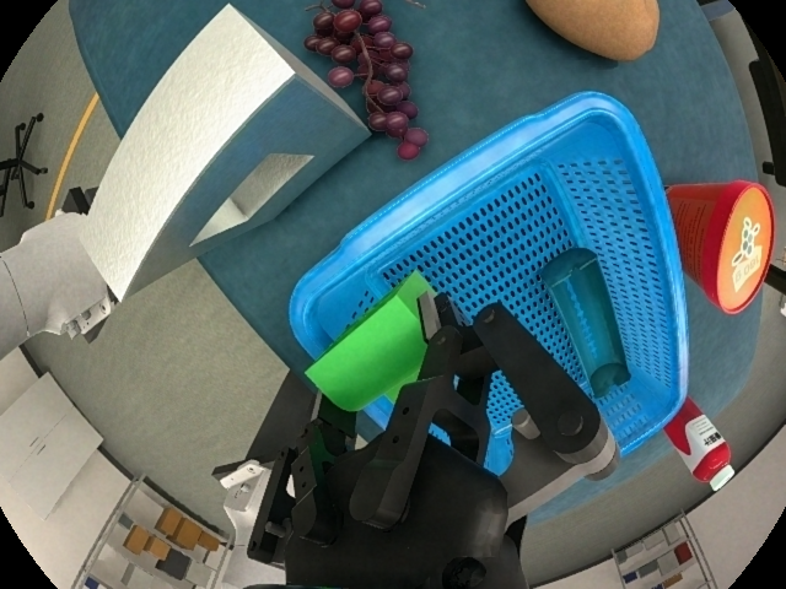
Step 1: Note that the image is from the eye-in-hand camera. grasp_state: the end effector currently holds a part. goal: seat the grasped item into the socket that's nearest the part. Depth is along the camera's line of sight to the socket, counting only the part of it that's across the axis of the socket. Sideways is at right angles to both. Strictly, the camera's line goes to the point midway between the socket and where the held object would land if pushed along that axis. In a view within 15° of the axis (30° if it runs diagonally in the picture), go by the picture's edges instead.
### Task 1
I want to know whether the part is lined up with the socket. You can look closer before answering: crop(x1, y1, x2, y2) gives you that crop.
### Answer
crop(60, 80, 460, 480)
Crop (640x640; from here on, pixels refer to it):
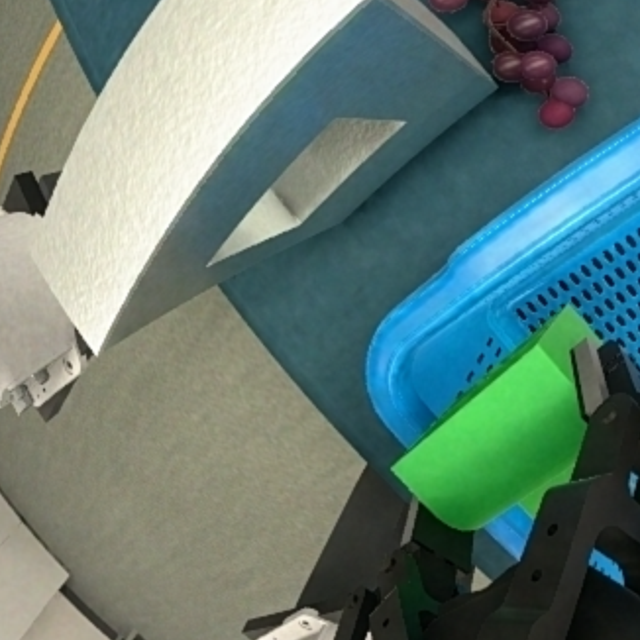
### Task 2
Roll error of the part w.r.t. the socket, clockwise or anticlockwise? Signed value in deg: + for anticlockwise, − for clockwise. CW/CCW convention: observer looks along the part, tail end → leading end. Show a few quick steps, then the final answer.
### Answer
Across its leading end, its midline runs from x=428, y=428 to x=556, y=319
Matched to the socket, that would run from x=427, y=428 to x=556, y=319
So it's rolled about 0°
=> 0
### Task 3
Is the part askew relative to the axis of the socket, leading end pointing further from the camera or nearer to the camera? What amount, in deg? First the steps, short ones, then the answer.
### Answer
If it were straight, the part would be seen about 107° from end-on
It's seen about 93° from end-on
Its tail end leans 107 - 93 = 14° nearer to the camera, so its leading end points further from the camera
=> 14° further
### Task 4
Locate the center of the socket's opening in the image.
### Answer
x=312, y=183
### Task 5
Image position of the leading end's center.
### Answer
x=487, y=378
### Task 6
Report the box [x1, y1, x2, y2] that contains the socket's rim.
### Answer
[205, 117, 407, 267]
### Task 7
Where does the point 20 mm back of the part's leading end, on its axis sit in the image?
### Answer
x=526, y=422
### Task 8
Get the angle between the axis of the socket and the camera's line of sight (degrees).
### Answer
76
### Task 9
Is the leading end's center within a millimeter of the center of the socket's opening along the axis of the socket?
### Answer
no
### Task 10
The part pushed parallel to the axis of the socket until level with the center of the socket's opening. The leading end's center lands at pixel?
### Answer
x=313, y=171
